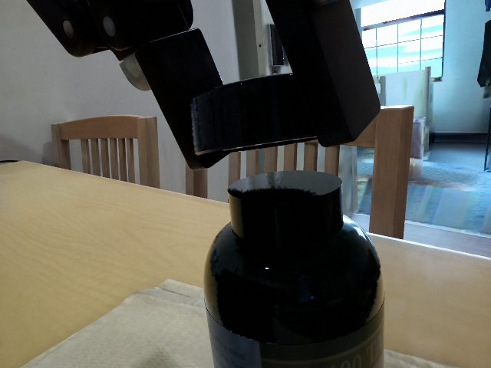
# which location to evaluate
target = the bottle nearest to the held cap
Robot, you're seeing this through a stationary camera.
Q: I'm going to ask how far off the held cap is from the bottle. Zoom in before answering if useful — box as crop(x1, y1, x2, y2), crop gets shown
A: crop(190, 80, 400, 290)
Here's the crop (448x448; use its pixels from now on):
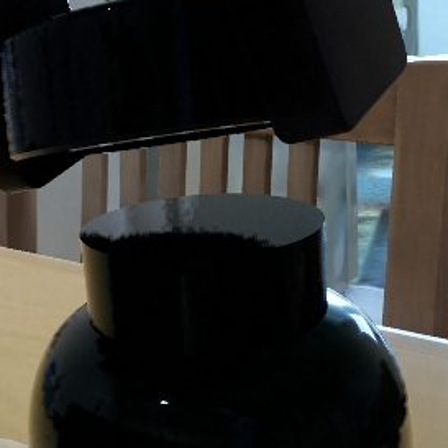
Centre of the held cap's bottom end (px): (170, 140)
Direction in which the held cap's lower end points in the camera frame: [0.14, 0.99, 0.07]
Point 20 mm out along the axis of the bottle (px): (187, 60)
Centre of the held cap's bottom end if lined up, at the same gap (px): (193, 140)
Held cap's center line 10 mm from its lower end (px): (159, 60)
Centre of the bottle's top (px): (199, 221)
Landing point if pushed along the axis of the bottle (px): (176, 219)
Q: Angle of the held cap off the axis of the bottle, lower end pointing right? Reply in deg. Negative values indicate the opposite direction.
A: +3
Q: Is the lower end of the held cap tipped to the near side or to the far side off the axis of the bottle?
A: Near side
